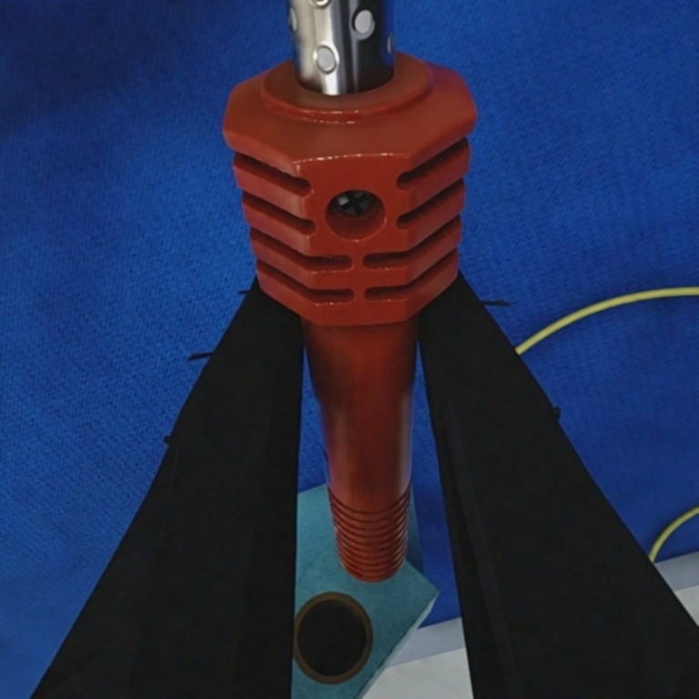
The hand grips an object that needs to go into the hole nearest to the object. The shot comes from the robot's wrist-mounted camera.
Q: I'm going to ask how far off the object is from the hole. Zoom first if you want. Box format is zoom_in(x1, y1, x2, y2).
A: zoom_in(160, 269, 590, 699)
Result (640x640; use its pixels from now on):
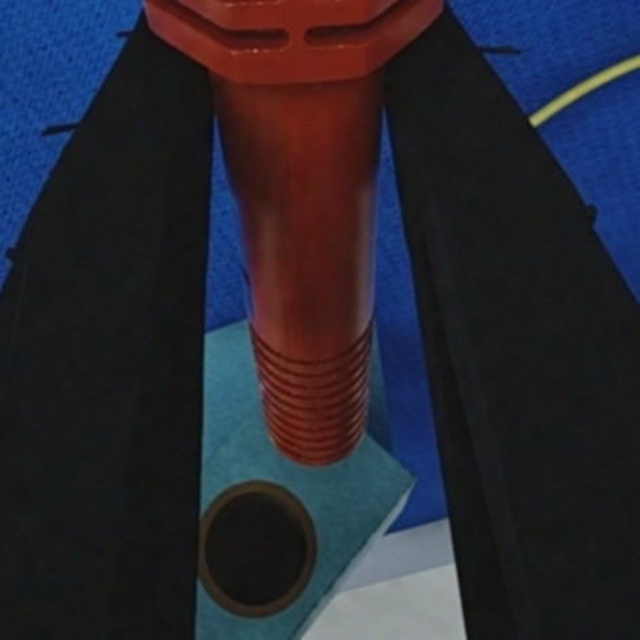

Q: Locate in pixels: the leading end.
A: (316, 417)

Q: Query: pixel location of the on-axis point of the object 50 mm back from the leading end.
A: (306, 241)

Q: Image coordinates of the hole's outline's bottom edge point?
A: (254, 605)

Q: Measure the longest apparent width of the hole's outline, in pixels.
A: 114 px

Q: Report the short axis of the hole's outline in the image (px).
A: 101 px

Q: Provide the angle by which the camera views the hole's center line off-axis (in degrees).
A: 7°

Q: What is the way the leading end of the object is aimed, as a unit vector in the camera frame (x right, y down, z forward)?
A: [0.05, 0.69, 0.72]

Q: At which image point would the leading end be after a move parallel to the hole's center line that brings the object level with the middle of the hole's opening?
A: (318, 442)

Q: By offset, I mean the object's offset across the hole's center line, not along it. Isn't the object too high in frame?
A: Yes

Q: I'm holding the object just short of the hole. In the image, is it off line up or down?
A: up

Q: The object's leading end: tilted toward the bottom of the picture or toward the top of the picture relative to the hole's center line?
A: down

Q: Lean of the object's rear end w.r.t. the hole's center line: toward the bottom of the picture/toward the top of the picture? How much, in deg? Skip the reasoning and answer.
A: up, 11°

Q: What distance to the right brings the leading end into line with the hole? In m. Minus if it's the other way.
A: -0.0114

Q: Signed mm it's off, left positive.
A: -11.4 mm

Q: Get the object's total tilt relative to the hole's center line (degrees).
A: 11°
